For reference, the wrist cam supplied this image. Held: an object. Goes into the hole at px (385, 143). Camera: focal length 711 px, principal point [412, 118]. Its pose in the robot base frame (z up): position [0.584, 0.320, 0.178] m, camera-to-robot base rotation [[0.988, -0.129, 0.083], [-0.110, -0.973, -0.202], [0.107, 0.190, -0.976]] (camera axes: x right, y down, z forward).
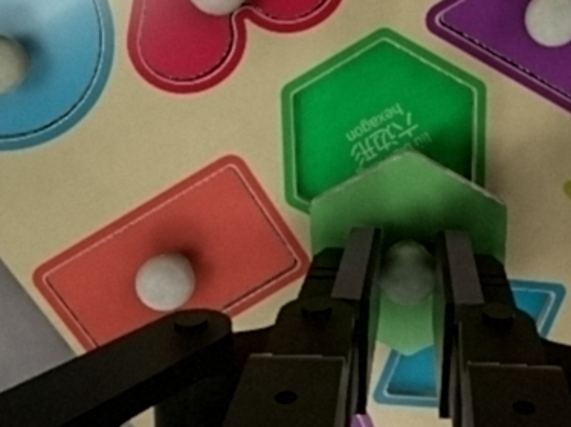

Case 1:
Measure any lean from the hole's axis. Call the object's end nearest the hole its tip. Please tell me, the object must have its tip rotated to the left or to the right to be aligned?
To the left.
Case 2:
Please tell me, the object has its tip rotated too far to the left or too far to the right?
Too far to the right.
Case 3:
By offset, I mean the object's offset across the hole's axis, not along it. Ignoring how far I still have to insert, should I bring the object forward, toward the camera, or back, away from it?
I should bring it forward.
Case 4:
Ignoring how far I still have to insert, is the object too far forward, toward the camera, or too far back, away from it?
It's too far back.
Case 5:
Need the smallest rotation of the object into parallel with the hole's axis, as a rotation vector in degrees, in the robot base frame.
[-3, 7, 0]
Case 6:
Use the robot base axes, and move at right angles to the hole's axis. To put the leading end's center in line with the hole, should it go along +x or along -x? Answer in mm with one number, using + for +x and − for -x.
-1.4
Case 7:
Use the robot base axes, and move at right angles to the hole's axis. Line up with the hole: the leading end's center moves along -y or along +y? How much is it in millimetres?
+y, 21.9 mm
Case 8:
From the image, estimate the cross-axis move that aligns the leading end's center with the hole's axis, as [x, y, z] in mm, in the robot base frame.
[-1.4, 21.9, 0.0]
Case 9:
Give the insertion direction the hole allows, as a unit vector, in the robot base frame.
[0.00, 0.00, -1.00]
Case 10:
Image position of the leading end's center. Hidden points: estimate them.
[408, 252]
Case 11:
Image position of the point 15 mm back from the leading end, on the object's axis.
[407, 283]
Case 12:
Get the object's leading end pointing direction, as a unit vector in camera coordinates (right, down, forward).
[0.01, -0.26, 0.97]
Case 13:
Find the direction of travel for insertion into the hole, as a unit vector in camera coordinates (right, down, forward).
[-0.11, -0.19, 0.98]
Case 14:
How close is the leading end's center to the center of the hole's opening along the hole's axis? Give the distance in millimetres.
Unclear from nearly end-on: probably 4 to 23 mm. A look from the side would help.
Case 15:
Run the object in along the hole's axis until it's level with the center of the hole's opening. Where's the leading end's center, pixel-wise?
[401, 225]
